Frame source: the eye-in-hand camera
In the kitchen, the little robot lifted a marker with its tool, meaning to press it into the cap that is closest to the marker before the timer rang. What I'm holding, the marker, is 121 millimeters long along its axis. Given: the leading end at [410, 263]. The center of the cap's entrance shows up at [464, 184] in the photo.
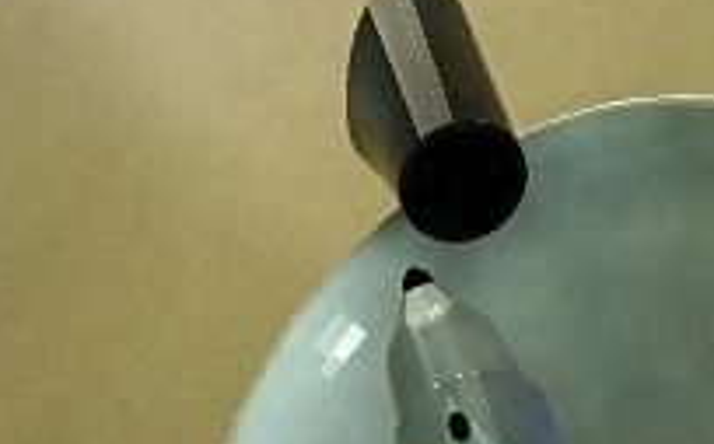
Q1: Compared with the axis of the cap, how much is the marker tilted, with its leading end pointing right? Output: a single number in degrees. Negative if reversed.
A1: -1
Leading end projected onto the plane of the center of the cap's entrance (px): [372, 156]
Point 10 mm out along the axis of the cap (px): [485, 233]
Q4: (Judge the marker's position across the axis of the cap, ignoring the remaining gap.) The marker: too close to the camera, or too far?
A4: Too close
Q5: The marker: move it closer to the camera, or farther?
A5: Farther
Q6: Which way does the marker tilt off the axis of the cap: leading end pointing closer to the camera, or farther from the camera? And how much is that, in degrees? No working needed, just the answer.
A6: 4° closer
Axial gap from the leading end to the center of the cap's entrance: 0.0203 m
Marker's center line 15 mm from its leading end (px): [448, 363]
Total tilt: 4°
